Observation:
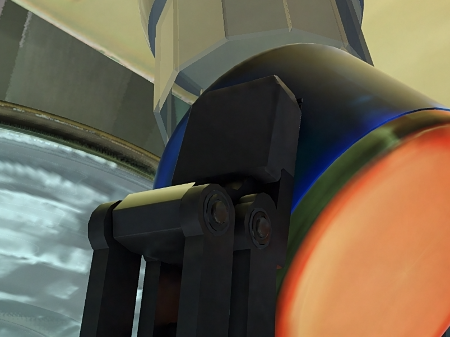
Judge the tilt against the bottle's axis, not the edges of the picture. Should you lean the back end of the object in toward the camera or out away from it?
away

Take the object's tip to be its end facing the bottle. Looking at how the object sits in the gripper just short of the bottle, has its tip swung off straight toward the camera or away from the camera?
Its tip has swung 15° away from the camera.

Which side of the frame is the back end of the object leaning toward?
Right

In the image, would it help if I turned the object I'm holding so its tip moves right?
Yes

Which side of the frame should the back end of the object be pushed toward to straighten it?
Left
